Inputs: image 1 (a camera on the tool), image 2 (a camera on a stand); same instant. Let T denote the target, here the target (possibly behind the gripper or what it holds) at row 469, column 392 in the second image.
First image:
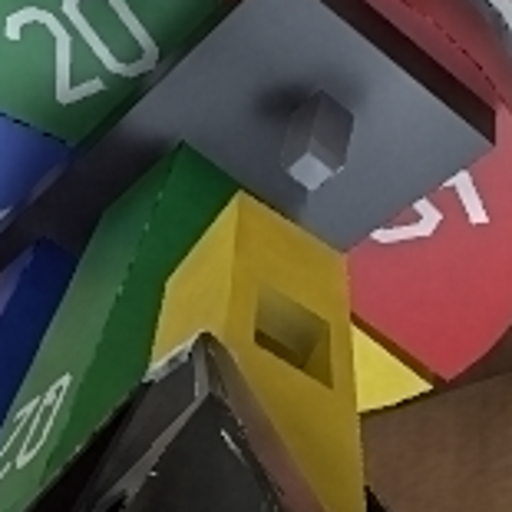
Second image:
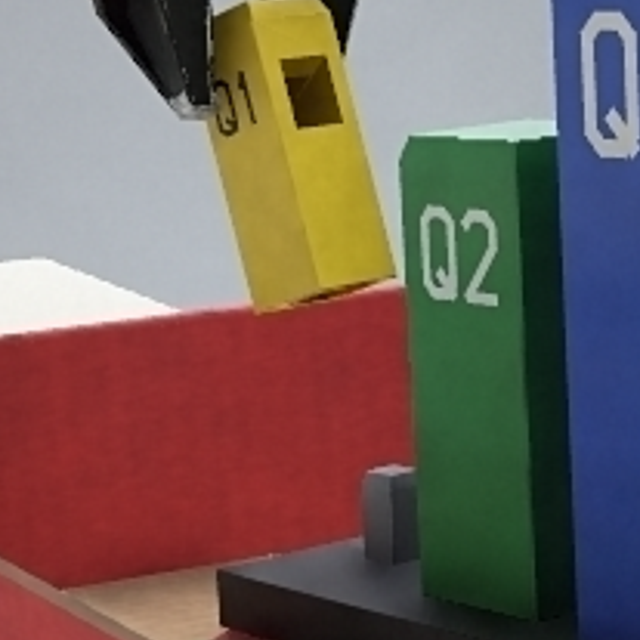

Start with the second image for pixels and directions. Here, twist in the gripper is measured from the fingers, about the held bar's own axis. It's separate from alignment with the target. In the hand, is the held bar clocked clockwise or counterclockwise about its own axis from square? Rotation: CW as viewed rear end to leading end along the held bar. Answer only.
Counterclockwise
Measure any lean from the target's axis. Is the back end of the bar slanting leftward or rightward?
It slants leftward.
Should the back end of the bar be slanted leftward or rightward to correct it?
It should be slanted rightward.
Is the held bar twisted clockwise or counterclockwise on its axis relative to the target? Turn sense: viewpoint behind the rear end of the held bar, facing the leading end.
Counterclockwise
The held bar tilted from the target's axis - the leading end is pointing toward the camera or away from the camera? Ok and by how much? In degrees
13° toward
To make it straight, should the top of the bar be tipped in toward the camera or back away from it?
It should be tipped 13 degrees in toward the camera.
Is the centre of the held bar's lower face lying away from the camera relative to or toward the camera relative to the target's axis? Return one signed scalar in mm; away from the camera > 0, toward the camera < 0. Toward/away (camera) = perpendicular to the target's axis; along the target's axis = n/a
-0.2
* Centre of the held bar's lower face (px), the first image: (256, 269)
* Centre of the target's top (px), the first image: (309, 172)
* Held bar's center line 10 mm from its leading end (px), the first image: (252, 327)
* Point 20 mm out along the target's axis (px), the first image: (280, 290)
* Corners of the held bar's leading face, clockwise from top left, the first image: (240, 187), (347, 256), (271, 345), (165, 281)
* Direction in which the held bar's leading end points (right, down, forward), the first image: [0.00, -0.33, 0.94]
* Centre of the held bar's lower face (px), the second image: (326, 295)
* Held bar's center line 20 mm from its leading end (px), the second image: (288, 148)
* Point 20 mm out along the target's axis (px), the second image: (384, 320)
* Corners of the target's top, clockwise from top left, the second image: (361, 470), (395, 463), (422, 468), (388, 476)
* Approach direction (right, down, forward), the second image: [0.06, 0.98, 0.21]
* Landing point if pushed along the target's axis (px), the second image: (337, 473)
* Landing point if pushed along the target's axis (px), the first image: (295, 128)
